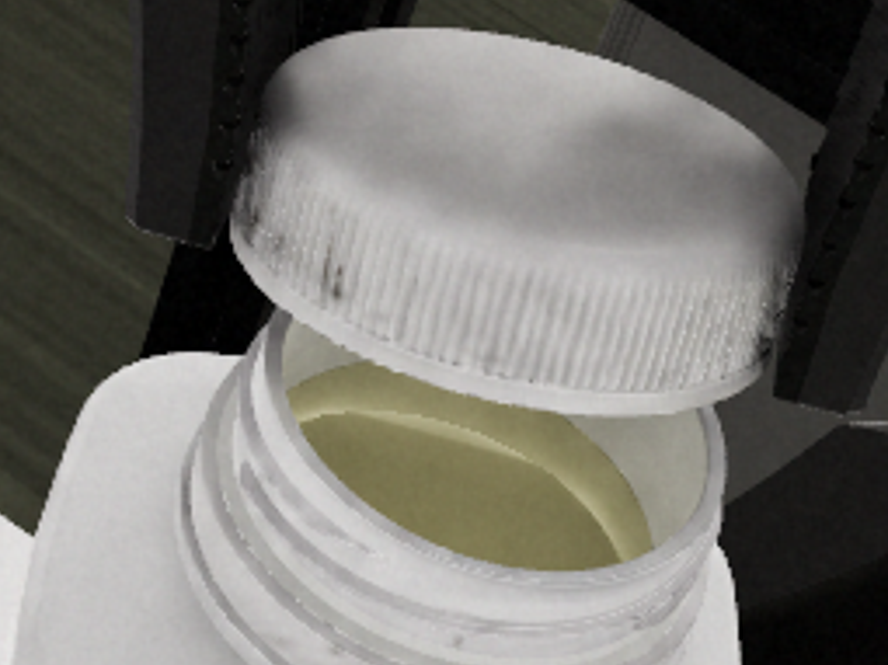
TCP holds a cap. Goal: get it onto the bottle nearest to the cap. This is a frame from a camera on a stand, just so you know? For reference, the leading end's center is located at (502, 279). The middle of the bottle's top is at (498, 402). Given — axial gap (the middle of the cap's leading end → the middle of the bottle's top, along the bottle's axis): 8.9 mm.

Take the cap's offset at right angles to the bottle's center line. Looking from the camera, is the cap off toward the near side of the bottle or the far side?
Far side
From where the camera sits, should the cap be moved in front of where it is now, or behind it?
in front
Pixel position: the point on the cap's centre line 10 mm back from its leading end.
(534, 152)
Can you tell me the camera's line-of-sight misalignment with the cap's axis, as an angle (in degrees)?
66
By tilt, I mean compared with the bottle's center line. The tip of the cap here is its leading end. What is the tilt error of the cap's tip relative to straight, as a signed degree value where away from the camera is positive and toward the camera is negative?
-14°
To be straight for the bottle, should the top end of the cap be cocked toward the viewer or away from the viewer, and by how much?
Toward the viewer, 14°
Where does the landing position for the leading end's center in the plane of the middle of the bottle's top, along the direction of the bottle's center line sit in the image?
(465, 366)
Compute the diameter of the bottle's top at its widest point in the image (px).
488
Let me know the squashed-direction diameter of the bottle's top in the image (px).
317
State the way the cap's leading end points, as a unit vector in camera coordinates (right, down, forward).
[-0.20, 0.87, 0.46]
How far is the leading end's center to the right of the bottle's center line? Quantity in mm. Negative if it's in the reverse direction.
-3.2
